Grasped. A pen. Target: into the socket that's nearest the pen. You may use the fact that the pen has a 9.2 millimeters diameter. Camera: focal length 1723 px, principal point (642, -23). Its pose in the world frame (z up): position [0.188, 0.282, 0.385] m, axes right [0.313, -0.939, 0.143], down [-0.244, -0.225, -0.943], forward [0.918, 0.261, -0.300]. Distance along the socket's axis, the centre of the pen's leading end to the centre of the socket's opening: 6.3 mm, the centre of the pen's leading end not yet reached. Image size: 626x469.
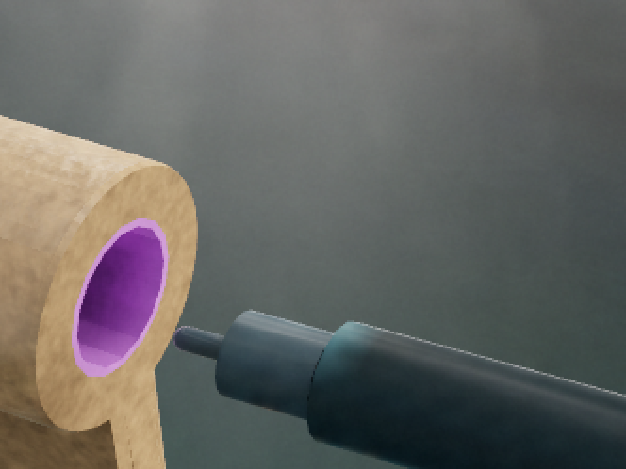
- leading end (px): (175, 335)
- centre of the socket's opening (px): (122, 297)
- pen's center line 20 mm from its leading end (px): (408, 401)
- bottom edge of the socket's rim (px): (94, 368)
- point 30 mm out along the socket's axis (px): (463, 405)
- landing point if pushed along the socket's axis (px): (106, 313)
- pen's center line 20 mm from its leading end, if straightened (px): (406, 409)
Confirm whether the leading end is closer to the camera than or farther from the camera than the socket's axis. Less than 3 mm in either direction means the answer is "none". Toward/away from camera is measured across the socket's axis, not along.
none
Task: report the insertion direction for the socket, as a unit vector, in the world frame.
[0.00, 1.00, 0.00]
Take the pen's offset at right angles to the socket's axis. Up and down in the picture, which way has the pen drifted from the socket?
Down
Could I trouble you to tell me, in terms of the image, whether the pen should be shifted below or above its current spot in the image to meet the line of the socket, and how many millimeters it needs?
Above, 2 mm
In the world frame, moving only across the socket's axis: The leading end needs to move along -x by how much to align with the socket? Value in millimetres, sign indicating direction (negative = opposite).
-2
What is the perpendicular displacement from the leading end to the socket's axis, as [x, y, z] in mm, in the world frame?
[2.1, 0.0, 0.5]
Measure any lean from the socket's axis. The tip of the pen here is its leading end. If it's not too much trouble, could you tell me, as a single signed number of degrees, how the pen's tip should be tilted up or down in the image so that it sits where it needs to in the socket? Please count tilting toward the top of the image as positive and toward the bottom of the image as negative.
+2°
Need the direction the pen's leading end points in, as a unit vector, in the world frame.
[-0.01, 1.00, -0.03]
